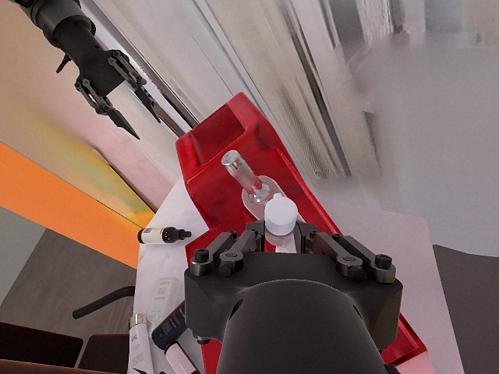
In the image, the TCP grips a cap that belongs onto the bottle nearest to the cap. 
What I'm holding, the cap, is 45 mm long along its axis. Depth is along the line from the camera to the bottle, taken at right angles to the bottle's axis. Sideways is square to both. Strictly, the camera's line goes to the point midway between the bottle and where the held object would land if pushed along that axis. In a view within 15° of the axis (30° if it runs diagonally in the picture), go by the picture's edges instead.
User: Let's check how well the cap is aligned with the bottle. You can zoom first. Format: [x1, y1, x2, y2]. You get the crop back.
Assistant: [240, 180, 340, 280]
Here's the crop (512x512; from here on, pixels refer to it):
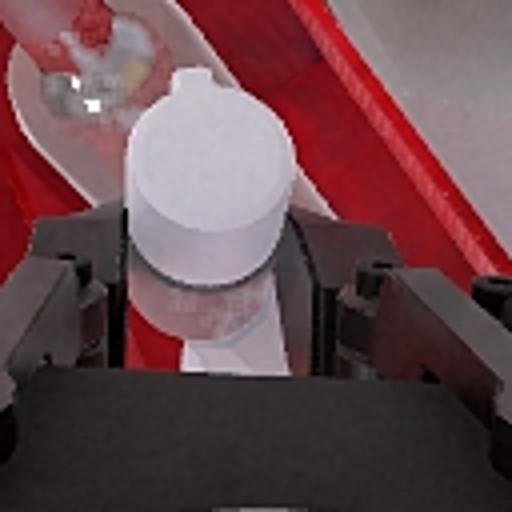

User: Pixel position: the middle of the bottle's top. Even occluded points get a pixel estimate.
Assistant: (220, 297)

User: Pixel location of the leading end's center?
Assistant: (196, 270)

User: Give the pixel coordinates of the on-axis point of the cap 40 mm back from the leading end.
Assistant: (209, 169)

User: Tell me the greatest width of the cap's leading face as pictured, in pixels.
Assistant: 150 px

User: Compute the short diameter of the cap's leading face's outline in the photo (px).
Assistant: 139 px

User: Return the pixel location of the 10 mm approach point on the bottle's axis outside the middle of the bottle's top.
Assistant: (196, 271)

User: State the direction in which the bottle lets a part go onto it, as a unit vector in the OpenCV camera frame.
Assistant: [0.49, 0.56, 0.67]

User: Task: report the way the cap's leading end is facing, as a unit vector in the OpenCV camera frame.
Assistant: [0.04, 0.51, 0.86]

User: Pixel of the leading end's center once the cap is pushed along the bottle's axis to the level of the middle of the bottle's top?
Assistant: (218, 294)

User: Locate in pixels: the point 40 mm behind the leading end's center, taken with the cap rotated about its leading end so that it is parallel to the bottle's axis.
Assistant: (85, 151)

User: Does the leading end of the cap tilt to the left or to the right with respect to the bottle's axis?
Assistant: Left

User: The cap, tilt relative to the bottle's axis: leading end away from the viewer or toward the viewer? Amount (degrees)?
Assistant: Away, 23°

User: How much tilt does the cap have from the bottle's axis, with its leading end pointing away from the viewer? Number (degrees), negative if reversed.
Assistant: 23
